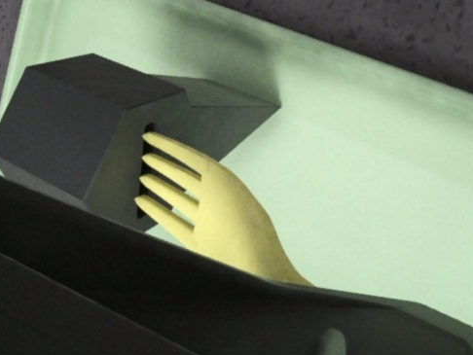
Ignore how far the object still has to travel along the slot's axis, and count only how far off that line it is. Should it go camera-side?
No.
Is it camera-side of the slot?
Yes.
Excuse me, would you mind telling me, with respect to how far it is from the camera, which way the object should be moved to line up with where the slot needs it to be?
Farther from the camera
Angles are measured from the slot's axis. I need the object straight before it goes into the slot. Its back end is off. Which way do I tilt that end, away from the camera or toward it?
Away from the camera.
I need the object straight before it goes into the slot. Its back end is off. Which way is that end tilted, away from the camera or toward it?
Toward the camera.
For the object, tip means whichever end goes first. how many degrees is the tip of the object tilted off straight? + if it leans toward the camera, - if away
-7°
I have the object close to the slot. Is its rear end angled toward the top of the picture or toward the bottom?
Bottom
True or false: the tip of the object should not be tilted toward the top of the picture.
True
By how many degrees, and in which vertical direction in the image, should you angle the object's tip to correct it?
6° down
